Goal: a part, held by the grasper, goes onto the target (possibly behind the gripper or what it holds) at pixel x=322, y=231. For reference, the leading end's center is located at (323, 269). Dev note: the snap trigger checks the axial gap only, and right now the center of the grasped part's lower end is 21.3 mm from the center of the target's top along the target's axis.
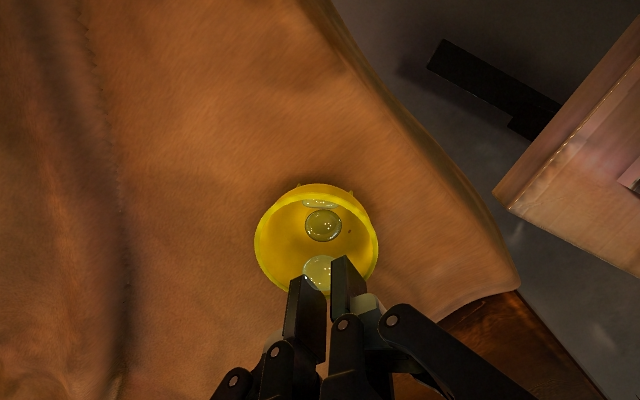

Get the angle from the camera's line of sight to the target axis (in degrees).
30.5°
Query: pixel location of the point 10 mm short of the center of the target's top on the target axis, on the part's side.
(320, 241)
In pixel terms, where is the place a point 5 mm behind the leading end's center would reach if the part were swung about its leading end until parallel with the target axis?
(322, 275)
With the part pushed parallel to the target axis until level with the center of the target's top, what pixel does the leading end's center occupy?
(326, 246)
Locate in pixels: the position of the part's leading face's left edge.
(303, 266)
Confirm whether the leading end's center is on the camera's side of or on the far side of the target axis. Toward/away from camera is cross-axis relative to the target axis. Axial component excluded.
far side
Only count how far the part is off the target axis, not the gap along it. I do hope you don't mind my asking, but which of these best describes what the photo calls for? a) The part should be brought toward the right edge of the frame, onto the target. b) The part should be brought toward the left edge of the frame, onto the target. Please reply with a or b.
b
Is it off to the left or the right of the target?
right
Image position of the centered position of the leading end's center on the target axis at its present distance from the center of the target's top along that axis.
(318, 253)
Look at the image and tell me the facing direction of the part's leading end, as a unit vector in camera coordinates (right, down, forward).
[0.08, -0.46, 0.88]
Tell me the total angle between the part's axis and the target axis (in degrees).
2.6°
